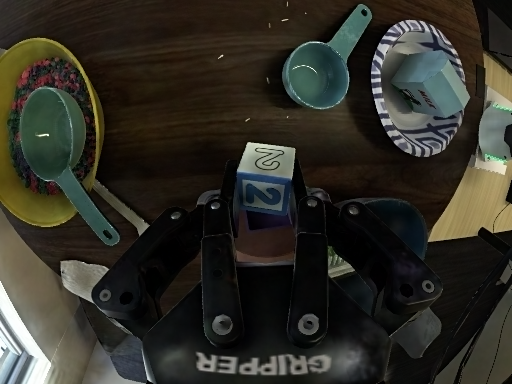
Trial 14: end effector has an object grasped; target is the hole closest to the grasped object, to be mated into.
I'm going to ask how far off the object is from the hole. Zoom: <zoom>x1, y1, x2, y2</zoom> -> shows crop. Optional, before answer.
<zoom>200, 140, 340, 280</zoom>
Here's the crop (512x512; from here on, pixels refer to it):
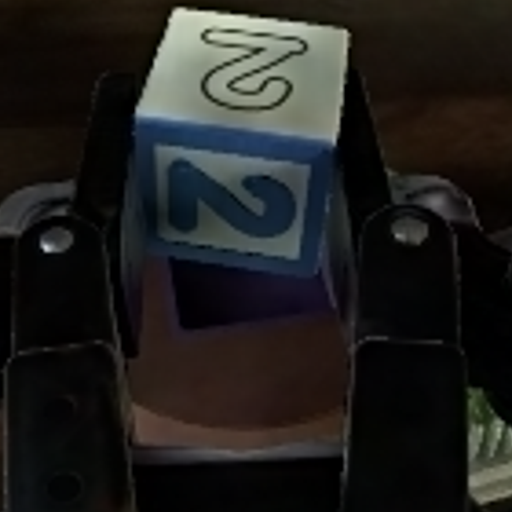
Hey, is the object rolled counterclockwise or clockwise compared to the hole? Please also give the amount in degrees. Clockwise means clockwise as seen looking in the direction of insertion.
19° clockwise
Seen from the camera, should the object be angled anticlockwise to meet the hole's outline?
Yes
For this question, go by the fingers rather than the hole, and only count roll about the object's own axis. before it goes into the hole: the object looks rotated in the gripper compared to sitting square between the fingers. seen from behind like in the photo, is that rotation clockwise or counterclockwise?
clockwise
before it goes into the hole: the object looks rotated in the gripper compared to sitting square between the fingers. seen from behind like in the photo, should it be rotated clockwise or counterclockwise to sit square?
counterclockwise
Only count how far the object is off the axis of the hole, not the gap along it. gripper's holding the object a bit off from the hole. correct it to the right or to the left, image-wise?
to the right
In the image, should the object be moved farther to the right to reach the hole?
Yes
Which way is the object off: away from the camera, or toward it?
toward
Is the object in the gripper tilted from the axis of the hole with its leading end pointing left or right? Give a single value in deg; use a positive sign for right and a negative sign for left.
-4
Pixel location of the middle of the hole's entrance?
(249, 255)
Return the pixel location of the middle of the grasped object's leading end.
(240, 203)
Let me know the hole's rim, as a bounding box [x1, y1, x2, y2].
[160, 188, 348, 332]
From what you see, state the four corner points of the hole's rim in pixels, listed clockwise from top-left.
(160, 210), (308, 188), (348, 305), (181, 332)
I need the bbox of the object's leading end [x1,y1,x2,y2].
[138, 136, 331, 281]
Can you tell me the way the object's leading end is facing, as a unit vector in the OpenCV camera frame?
[-0.01, 0.71, 0.70]
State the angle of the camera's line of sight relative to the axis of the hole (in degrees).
43
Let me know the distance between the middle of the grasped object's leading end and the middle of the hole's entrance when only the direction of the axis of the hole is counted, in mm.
20.0
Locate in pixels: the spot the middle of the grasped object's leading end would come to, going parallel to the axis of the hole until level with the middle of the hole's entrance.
(243, 277)
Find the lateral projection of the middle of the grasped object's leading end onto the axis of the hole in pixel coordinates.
(246, 181)
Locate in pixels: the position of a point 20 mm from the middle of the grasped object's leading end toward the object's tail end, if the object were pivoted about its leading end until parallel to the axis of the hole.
(236, 115)
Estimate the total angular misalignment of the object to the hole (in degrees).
4
